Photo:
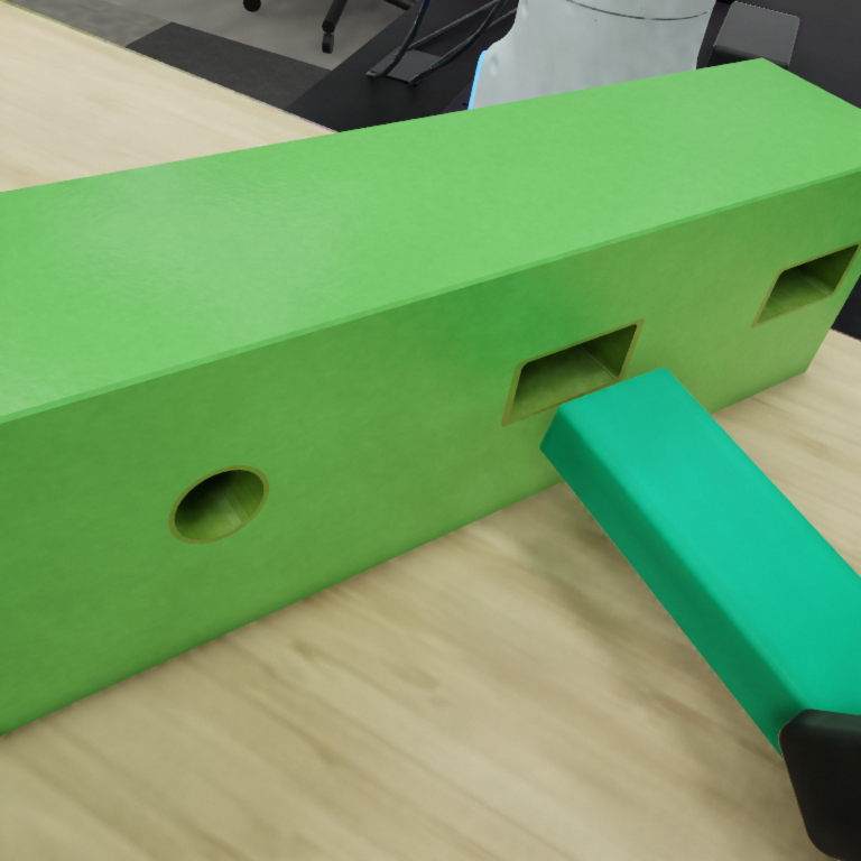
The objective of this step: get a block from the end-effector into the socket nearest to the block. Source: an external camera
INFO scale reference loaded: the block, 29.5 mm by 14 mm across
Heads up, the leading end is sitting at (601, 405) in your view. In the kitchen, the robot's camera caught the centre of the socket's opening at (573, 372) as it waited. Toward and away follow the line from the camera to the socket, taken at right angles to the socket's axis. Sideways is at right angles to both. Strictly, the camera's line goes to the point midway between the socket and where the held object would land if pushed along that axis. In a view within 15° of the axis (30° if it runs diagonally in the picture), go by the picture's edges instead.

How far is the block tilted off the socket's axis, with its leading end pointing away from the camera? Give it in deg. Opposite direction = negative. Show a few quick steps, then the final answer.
If it were straight, the block would be seen about 63° from end-on
It's seen about 68° from end-on
Its back end leans 68 - 63 = 5° further from the camera, so its leading end points nearer to the camera
Answer: -5

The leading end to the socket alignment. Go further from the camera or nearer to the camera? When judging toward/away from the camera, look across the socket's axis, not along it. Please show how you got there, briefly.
Leading end at (601, 405), socket at (573, 372)
Gap along the axis ≈ 9.1 mm
Pushed straight in, it lands at (572, 378)
Its miss has a component of 3.8 px further from the camera
Scale that way ≈ 2.34 px/mm
Offset = 3.8 / 2.34 = 1.6 mm
Answer: nearer

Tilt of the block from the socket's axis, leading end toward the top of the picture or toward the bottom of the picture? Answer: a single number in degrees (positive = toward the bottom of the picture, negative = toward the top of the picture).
-6
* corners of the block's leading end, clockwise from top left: (557, 403), (665, 363), (639, 406), (535, 447)
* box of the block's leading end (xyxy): [535, 363, 665, 447]
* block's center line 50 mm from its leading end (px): (771, 604)
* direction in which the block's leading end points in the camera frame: [-0.52, -0.72, 0.45]
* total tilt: 8°
